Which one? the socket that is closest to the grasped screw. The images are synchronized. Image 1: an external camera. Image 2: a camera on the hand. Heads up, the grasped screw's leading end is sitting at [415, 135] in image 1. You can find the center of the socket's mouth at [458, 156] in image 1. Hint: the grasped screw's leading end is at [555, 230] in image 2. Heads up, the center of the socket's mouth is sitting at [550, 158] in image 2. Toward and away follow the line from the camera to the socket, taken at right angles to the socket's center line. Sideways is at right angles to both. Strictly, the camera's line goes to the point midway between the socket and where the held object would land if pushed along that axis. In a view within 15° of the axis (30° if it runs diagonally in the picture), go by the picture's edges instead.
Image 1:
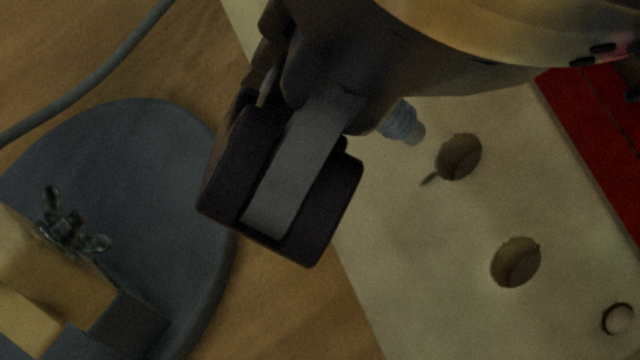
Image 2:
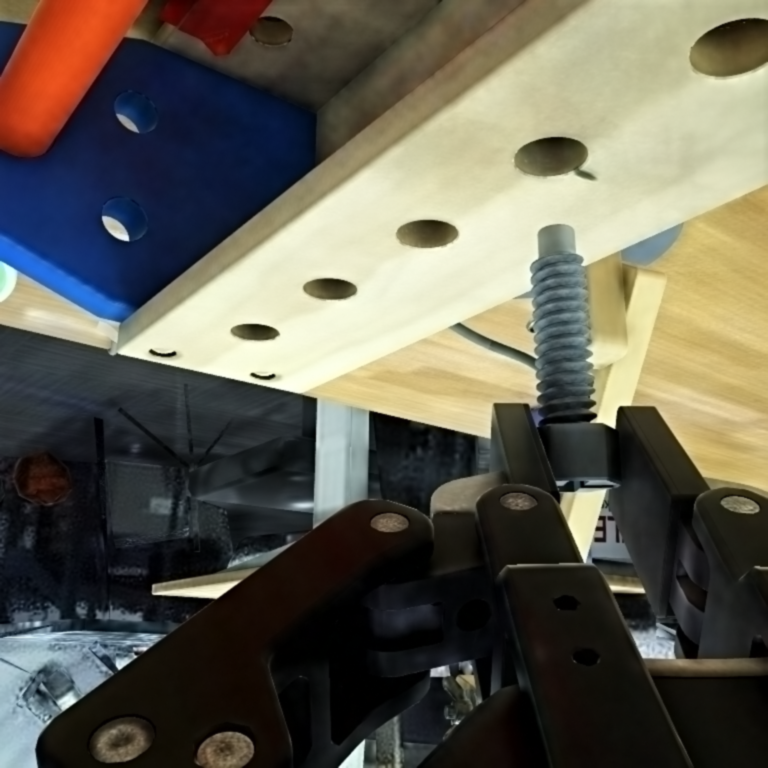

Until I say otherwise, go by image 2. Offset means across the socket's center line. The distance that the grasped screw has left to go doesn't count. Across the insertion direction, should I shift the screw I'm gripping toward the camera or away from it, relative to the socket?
I should shift it toward the camera.

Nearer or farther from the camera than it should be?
farther

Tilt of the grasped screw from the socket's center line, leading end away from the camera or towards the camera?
towards

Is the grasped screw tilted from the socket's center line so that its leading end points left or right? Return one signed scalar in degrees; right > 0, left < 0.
0
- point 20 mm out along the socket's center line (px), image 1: [420, 121]
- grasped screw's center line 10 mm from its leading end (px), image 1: [393, 117]
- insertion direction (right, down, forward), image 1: [0.55, 0.45, 0.70]
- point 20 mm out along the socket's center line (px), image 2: [556, 249]
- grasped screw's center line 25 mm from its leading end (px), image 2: [563, 350]
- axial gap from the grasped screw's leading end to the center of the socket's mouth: 12.8 mm
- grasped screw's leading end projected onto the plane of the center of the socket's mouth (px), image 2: [552, 174]
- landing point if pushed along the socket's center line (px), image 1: [440, 157]
